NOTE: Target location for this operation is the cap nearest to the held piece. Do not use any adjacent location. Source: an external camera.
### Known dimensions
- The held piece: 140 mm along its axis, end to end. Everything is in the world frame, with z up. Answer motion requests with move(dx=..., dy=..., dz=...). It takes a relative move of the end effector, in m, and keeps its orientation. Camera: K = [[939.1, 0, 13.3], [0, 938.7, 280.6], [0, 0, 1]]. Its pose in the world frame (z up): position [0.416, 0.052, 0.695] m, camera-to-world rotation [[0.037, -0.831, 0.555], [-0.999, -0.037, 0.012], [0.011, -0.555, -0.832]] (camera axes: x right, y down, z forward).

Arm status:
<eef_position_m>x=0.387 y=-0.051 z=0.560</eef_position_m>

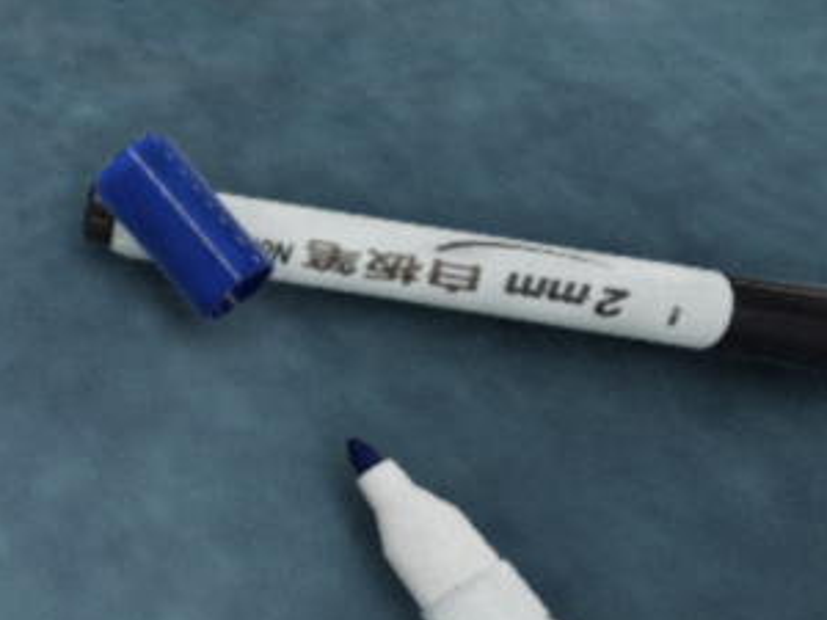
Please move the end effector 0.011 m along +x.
move(dx=0.011, dy=0.000, dz=0.000)
